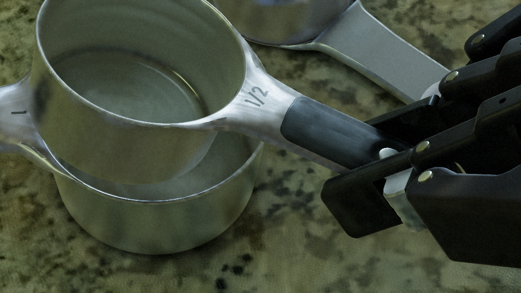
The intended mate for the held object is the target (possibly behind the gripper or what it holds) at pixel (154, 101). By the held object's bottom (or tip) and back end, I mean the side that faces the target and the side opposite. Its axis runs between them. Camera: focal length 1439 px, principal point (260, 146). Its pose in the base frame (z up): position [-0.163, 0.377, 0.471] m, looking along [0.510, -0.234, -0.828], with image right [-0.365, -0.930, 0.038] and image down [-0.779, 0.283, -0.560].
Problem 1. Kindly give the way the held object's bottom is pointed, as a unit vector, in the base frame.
[-0.06, 0.30, -0.95]

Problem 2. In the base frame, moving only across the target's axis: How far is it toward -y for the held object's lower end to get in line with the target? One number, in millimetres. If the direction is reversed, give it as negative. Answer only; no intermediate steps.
15.5

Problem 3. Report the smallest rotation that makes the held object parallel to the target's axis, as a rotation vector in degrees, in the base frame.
[-17, -3, 0]

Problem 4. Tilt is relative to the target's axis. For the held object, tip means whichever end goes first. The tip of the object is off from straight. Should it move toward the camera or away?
away

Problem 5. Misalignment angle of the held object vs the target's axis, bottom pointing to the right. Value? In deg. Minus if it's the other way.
-16

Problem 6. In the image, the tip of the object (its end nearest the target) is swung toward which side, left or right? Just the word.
left

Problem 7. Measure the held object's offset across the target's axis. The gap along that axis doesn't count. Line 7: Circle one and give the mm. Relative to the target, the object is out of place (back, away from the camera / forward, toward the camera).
Forward, toward the camera, 13.9 mm

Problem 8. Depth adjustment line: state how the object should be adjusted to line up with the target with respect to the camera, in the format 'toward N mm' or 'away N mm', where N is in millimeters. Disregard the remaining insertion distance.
away 13.9 mm

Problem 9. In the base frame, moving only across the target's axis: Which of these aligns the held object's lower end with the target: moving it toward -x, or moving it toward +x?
+x

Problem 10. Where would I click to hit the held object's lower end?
(120, 115)

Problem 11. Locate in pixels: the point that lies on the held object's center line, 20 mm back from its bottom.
(133, 75)

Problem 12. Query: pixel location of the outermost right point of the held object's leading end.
(210, 127)

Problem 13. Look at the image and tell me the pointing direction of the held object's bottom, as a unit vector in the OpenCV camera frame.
[-0.29, 0.66, 0.69]

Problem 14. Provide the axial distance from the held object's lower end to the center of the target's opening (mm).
11.9

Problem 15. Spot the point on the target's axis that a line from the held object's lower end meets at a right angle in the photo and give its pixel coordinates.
(153, 81)

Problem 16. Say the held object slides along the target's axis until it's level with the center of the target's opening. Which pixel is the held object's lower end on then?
(122, 134)

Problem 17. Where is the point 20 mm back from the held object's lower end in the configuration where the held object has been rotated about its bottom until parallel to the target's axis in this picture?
(118, 81)
